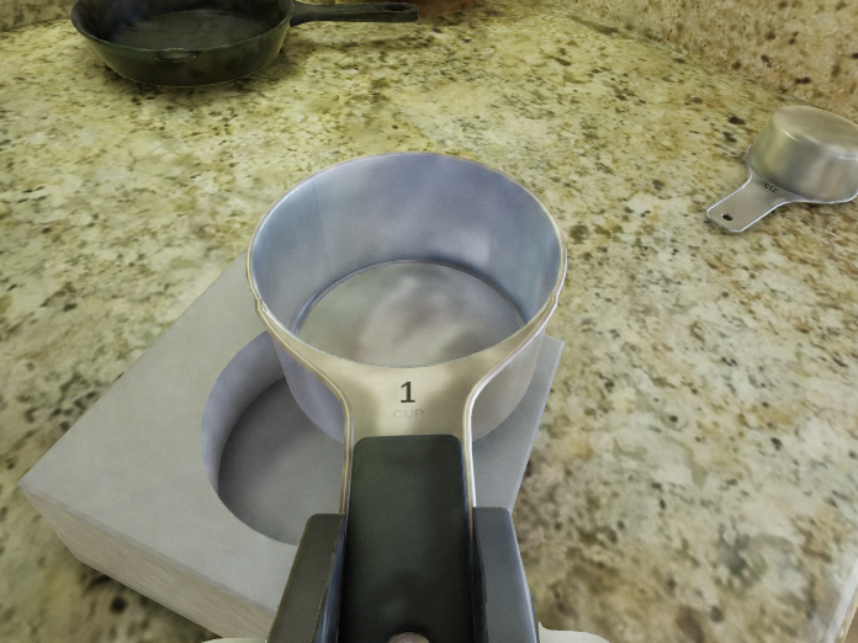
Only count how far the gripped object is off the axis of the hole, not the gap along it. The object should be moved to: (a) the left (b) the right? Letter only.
a
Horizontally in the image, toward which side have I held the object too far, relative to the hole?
The right.
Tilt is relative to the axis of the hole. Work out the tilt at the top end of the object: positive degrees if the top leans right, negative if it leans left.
-3°
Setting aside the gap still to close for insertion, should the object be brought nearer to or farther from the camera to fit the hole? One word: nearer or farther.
nearer
